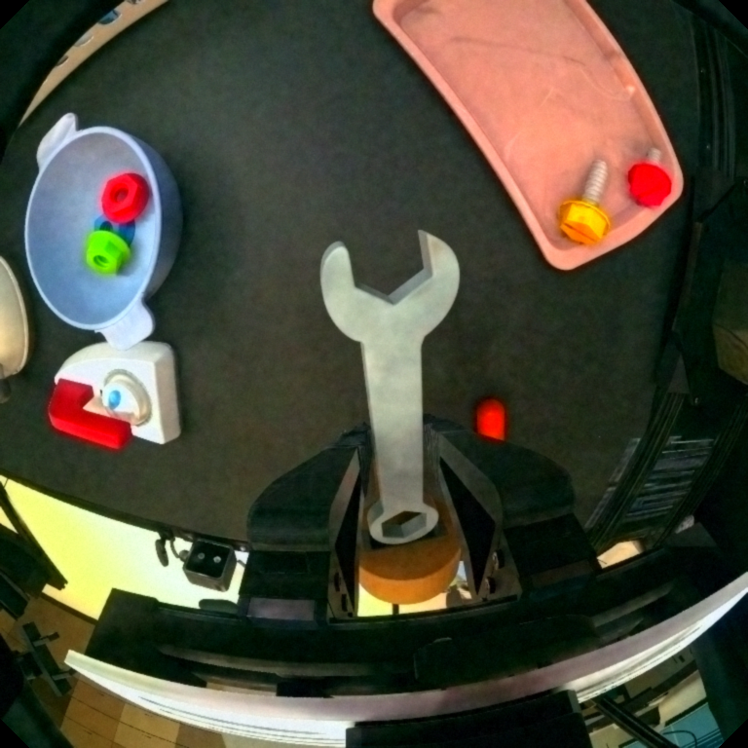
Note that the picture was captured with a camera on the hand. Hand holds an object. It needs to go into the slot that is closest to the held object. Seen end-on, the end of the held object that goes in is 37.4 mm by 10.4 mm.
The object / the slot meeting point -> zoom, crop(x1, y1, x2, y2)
crop(240, 260, 540, 560)
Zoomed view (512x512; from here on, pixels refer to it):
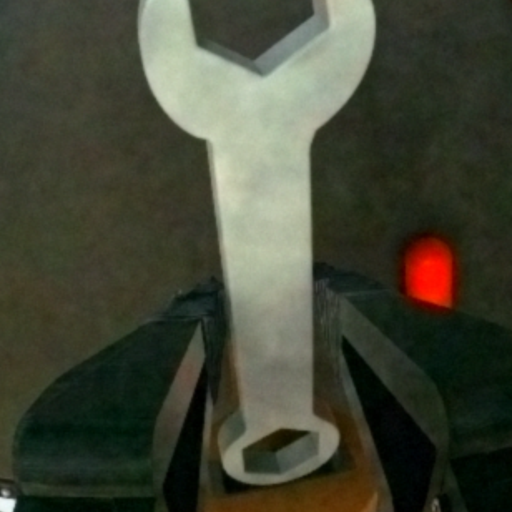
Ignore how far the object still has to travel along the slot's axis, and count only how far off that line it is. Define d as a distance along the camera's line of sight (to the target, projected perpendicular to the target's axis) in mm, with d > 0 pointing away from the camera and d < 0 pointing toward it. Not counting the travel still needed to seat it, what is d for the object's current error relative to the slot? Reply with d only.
-4.4
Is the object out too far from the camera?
No
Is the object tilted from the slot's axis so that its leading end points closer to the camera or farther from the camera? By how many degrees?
Farther, 8 degrees
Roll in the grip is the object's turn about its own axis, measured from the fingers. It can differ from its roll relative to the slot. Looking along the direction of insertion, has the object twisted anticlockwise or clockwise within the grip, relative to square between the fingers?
anticlockwise
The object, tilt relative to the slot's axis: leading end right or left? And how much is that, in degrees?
0 degrees
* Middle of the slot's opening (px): [281, 466]
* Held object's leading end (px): [281, 470]
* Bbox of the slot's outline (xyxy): [218, 438, 344, 494]
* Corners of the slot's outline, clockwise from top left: [218, 462], [332, 438], [344, 468], [225, 494]
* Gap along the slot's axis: 3.2 mm
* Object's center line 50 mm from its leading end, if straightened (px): [271, 363]
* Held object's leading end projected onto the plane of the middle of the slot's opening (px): [281, 475]
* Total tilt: 8 degrees
